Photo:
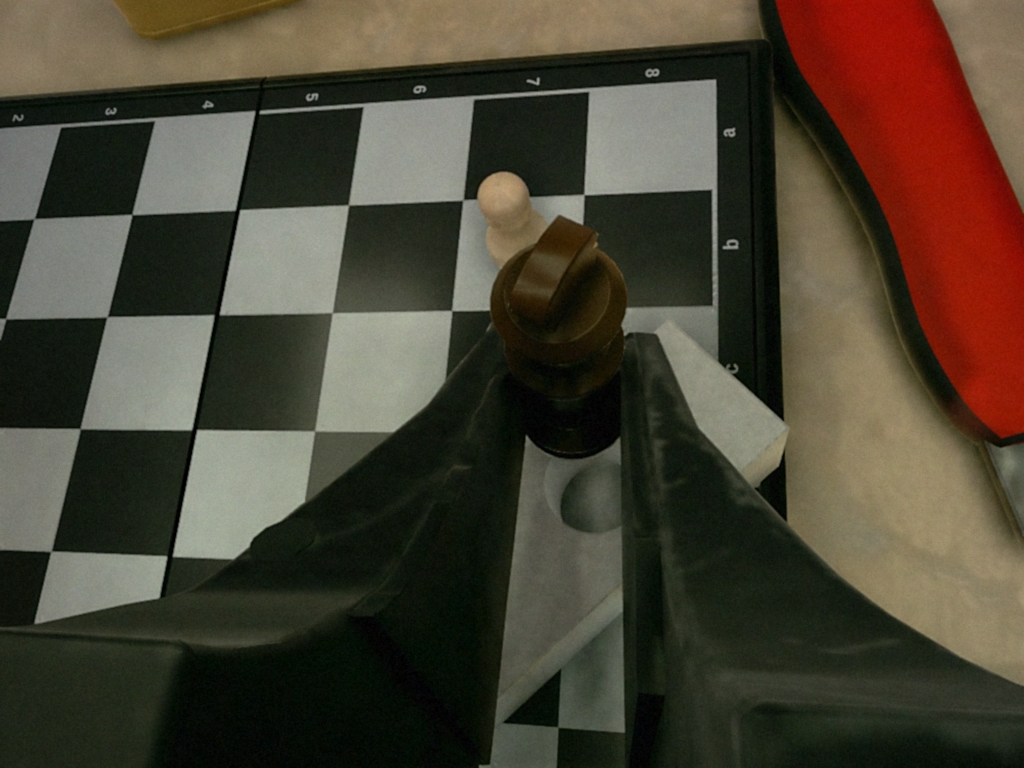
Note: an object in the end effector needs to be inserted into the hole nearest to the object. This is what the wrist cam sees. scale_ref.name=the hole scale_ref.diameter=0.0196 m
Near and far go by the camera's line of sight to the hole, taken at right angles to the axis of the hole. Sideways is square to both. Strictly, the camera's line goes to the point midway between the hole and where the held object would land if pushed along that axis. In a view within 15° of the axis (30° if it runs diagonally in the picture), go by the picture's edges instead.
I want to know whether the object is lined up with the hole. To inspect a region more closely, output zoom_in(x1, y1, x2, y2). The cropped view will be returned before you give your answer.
zoom_in(330, 230, 740, 640)
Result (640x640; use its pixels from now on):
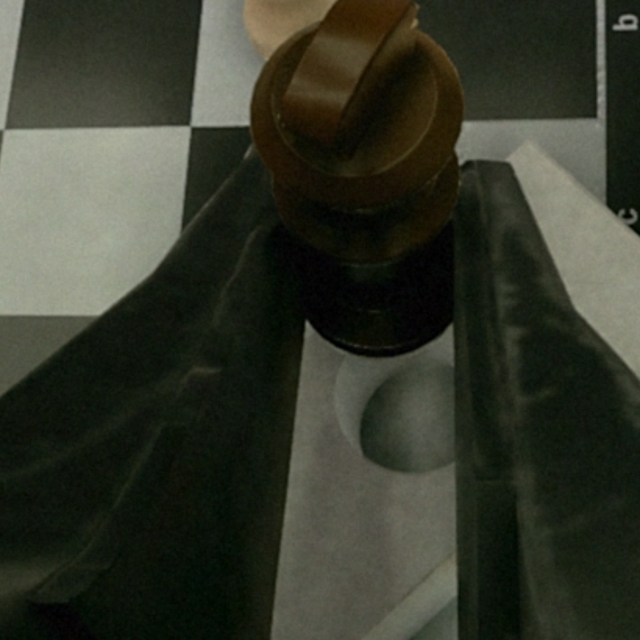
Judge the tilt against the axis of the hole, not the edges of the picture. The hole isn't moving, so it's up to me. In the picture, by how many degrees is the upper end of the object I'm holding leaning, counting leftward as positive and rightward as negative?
-4.5°
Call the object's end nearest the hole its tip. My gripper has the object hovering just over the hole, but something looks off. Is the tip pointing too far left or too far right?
Too far left.
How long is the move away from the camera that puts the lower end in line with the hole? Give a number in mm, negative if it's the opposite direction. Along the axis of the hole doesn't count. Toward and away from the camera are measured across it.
-5.0
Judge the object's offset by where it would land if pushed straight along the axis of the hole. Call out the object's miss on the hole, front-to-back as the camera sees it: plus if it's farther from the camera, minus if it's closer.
+5.0 mm
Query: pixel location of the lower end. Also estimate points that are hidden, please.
[381, 286]
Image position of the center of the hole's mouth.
[413, 394]
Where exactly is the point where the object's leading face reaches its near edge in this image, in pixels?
[412, 359]
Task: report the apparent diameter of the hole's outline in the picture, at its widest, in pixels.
160 px
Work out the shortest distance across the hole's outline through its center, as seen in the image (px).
154 px
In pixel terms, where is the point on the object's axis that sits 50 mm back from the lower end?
[350, 73]
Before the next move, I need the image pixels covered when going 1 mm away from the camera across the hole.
7.9
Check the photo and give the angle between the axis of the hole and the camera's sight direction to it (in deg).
15.3 deg
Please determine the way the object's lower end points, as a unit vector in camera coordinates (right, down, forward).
[0.11, 0.35, 0.93]
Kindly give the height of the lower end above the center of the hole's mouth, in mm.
26.9 mm
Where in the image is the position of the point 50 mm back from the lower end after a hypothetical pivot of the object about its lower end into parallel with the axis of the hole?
[295, 78]
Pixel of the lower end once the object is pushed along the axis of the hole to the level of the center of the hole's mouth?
[408, 353]
